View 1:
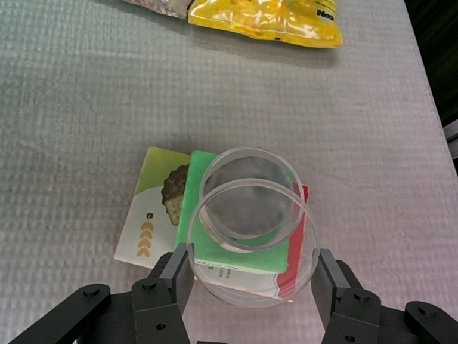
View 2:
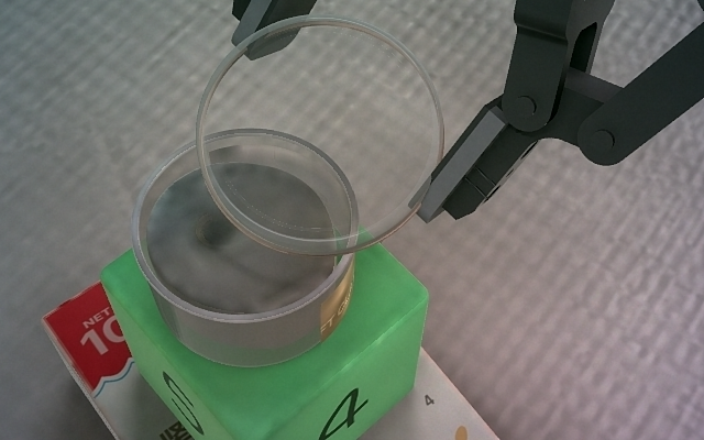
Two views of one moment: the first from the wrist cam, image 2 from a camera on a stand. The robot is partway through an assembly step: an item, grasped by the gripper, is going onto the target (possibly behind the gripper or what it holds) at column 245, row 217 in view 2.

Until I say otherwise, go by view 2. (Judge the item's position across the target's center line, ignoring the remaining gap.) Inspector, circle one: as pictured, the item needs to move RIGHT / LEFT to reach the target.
Left

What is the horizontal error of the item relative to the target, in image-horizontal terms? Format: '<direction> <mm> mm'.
right 21 mm

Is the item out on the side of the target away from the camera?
Yes

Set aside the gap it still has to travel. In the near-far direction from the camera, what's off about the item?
It's too far from the camera.

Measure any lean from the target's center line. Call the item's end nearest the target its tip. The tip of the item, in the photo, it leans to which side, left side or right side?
right

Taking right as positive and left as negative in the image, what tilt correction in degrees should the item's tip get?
-5°

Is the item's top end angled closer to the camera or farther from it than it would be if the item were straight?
It's angled closer to the camera.
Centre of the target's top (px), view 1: [253, 195]
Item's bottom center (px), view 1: [252, 239]
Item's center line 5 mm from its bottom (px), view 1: [252, 235]
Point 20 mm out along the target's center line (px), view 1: [262, 185]
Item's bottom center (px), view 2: [320, 136]
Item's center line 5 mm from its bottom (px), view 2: [319, 130]
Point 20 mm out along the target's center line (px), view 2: [238, 174]
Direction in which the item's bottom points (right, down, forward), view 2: [0.04, 0.22, 0.97]
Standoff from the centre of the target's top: 13 mm
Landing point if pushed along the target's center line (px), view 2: [321, 166]
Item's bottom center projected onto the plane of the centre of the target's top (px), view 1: [246, 242]

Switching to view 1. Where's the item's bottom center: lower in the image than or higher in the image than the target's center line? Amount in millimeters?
Lower, 25 mm

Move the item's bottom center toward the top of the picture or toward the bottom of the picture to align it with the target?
Up
